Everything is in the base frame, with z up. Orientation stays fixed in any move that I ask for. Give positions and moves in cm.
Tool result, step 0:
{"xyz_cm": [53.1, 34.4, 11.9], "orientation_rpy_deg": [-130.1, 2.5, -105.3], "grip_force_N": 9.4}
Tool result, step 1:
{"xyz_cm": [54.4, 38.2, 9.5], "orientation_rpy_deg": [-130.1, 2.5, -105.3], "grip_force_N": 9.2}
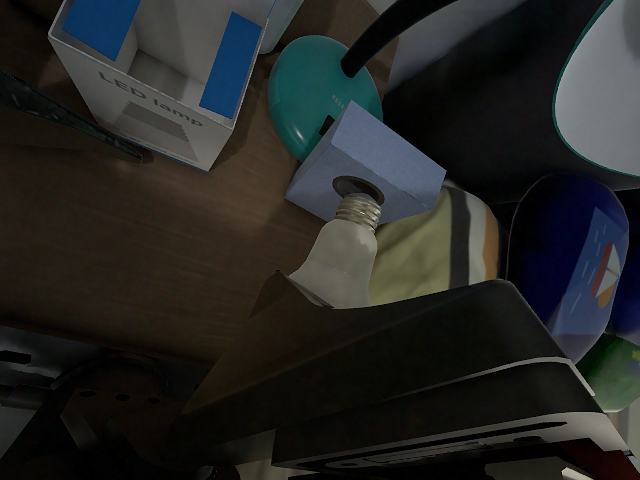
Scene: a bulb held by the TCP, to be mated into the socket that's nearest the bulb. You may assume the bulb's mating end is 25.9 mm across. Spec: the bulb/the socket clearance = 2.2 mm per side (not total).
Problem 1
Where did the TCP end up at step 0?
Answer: [53.1, 34.4, 11.9]
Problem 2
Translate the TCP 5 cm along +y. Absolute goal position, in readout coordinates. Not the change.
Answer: [54.4, 43.2, 9.5]
